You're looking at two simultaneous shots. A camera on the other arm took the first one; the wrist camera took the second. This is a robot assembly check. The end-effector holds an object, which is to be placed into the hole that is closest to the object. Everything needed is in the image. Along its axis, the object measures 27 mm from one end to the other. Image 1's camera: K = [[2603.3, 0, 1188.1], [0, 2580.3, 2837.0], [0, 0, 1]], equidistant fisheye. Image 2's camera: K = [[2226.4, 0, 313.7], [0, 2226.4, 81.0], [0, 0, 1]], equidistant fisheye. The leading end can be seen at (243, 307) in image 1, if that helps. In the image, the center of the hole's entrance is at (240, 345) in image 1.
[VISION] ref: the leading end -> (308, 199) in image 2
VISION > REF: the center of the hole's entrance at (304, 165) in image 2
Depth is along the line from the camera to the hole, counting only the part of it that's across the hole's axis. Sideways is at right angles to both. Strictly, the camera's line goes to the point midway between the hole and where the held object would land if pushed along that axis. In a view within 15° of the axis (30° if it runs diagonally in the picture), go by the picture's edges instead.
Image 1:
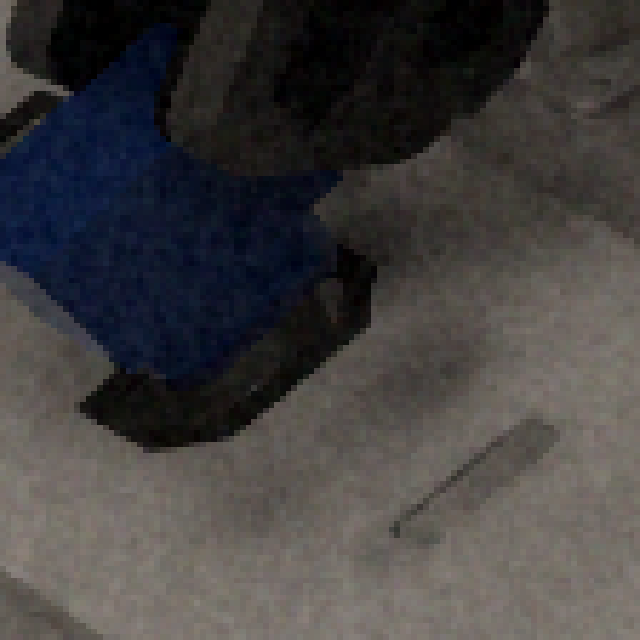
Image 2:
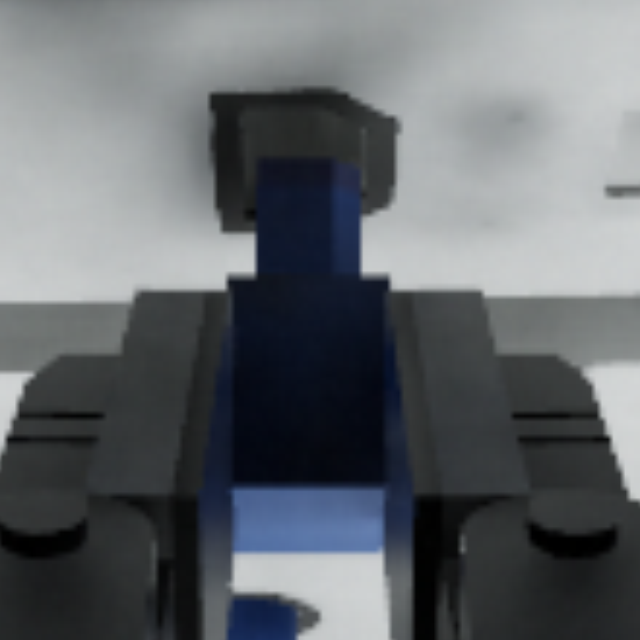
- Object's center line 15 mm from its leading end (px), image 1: (162, 218)
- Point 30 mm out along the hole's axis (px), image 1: (111, 134)
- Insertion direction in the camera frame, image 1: [-0.01, -0.31, 0.95]
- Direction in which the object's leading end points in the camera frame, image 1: [0.08, -0.38, 0.92]
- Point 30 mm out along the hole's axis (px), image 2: (309, 511)
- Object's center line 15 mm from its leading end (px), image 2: (308, 378)
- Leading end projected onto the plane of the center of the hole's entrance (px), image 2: (307, 155)
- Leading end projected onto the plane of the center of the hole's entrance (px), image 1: (259, 333)
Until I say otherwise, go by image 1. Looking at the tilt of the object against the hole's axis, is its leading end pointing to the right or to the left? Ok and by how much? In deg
Right, 6.5 degrees
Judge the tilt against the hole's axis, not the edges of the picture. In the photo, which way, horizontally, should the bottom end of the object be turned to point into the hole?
Left
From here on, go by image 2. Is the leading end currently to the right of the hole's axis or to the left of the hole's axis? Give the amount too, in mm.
Right, 0.3 mm
